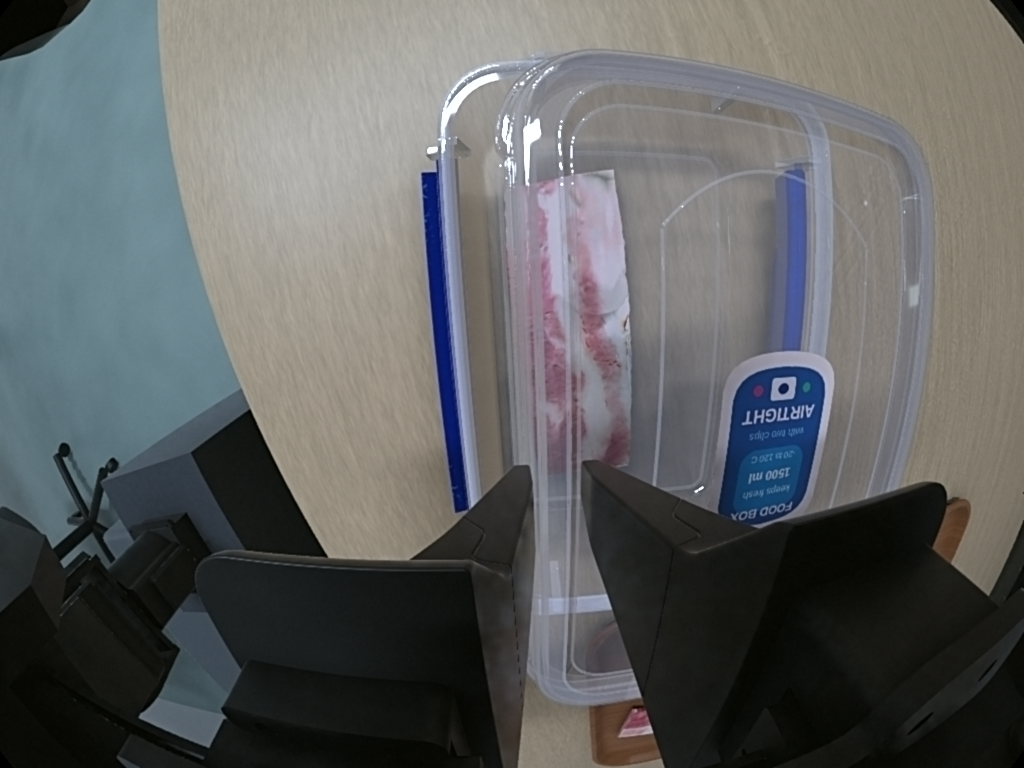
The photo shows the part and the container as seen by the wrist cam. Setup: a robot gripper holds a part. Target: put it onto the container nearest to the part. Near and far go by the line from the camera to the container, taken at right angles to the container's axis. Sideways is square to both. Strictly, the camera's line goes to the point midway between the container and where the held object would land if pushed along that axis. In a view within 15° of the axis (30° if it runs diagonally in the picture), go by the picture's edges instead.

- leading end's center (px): (747,435)
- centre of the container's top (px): (665,382)
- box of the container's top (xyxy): [435, 66, 825, 618]
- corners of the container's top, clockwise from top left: (435,66), (825,96), (770,583), (484,618)
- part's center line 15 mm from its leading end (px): (774,454)
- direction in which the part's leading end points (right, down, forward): [-0.03, -0.26, 0.96]
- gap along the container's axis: 18.7 mm
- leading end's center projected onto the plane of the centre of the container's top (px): (722,412)

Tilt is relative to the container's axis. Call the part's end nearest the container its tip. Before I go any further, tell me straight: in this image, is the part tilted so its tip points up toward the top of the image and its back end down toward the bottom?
No

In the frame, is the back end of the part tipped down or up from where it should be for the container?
up

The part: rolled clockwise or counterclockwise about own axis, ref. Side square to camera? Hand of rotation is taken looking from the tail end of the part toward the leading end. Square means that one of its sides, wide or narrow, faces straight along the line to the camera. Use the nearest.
counterclockwise

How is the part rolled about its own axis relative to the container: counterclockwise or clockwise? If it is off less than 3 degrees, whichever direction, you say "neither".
neither

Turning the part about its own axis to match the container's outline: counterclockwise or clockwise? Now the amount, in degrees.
0 degrees

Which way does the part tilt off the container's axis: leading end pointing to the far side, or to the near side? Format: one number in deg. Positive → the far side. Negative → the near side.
0

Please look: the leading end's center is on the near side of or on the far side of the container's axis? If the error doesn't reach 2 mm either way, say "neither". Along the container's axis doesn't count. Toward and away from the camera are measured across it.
far side

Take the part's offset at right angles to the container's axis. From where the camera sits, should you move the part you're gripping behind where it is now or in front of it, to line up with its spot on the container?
In front
